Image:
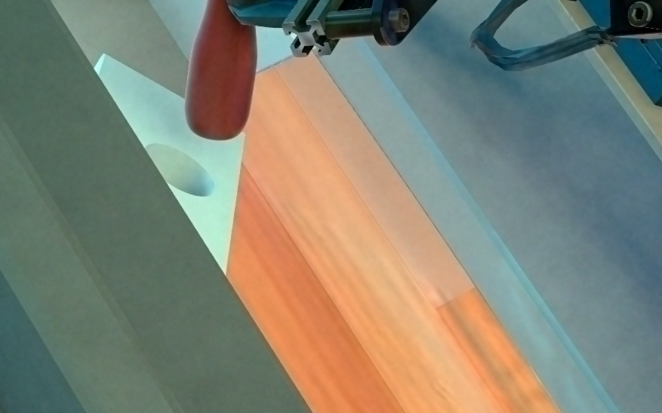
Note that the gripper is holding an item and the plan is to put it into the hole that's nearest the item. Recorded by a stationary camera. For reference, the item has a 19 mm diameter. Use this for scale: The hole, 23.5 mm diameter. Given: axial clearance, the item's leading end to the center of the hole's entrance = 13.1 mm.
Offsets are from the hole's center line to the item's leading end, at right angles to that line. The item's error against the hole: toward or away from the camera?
Away
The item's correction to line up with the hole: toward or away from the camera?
Toward
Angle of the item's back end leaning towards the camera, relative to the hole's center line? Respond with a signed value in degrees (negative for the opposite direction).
8
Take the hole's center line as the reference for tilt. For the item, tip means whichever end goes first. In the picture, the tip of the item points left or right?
right
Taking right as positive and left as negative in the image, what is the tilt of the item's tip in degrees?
22°
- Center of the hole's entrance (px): (179, 169)
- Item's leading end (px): (214, 128)
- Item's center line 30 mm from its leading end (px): (227, 35)
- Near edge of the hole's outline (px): (169, 184)
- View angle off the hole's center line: 65°
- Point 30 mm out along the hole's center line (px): (232, 88)
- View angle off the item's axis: 61°
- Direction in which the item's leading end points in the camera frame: [-0.14, 0.84, 0.53]
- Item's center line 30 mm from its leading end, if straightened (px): (268, 46)
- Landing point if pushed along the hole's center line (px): (191, 163)
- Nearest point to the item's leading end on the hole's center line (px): (202, 134)
